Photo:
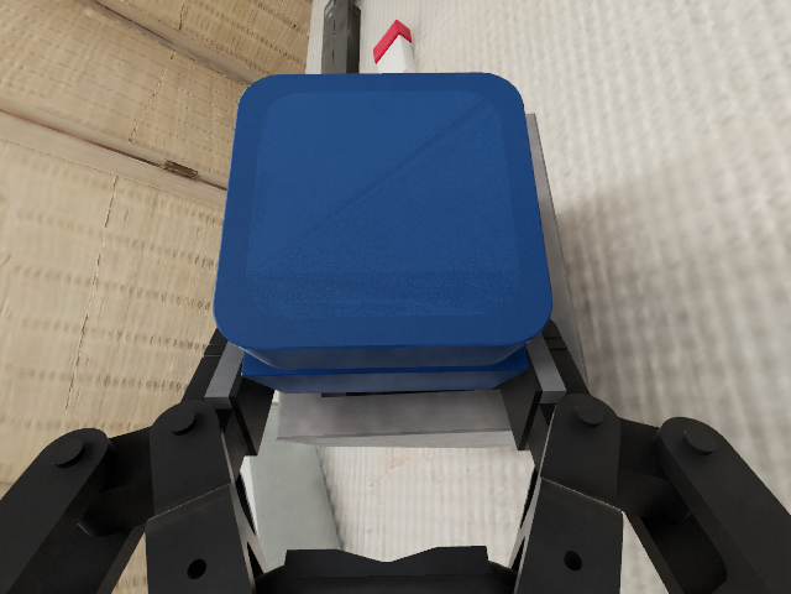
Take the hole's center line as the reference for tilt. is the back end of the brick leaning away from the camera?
no
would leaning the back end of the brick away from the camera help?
yes
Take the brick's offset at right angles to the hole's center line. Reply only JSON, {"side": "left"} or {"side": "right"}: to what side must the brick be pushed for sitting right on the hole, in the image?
{"side": "right"}
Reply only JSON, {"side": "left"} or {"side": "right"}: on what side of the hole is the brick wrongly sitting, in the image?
{"side": "left"}
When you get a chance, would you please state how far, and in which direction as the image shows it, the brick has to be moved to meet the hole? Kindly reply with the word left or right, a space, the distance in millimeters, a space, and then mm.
right 9.6 mm
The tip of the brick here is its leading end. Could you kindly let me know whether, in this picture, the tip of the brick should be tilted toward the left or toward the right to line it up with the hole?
The tip should be tilted toward the right.
